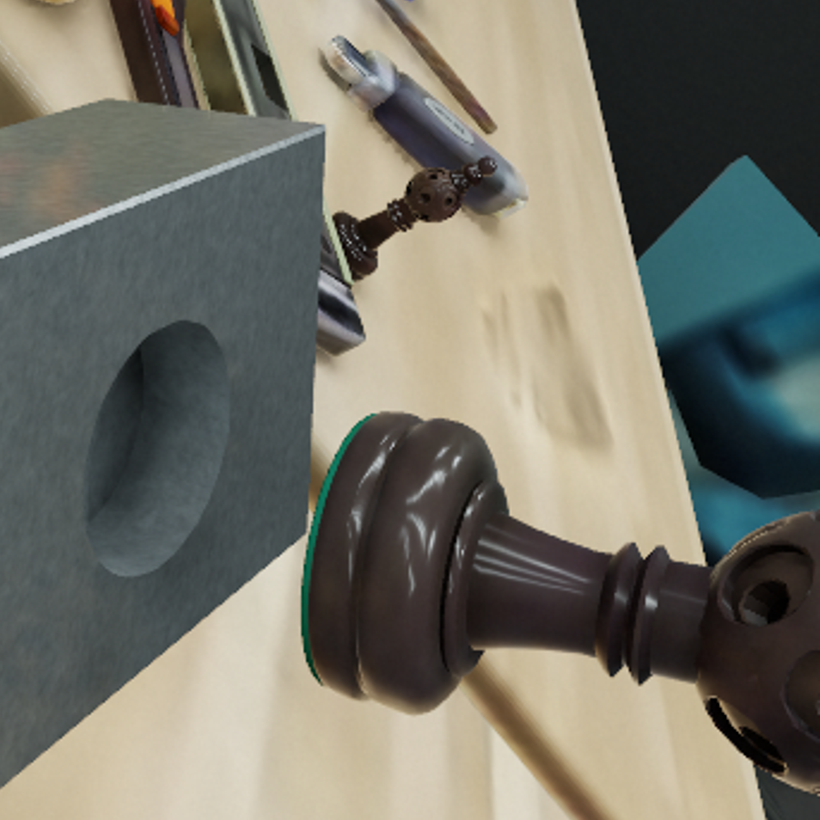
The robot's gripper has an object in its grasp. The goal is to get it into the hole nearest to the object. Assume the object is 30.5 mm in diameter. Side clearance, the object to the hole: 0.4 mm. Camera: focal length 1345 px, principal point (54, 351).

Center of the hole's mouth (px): (162, 449)
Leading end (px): (354, 548)
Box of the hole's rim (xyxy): [83, 319, 230, 576]
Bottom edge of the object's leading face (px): (326, 691)
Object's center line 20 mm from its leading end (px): (548, 590)
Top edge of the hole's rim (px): (200, 323)
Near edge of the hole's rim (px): (93, 426)
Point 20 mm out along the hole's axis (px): (313, 494)
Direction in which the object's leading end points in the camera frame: [-0.84, -0.13, 0.53]
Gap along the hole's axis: 26.7 mm
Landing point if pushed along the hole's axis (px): (146, 482)
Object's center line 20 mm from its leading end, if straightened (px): (541, 608)
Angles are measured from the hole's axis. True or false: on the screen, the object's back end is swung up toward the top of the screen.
True
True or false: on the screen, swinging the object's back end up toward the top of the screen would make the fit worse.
True
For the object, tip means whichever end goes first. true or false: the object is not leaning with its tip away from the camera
true
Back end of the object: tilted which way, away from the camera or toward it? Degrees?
Away from the camera, 3°
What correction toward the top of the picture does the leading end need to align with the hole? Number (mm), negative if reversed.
4.3
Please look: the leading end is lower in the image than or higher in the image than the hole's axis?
Lower
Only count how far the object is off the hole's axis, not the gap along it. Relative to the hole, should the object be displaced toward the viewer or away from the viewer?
Away from the viewer
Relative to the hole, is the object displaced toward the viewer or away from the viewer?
Toward the viewer
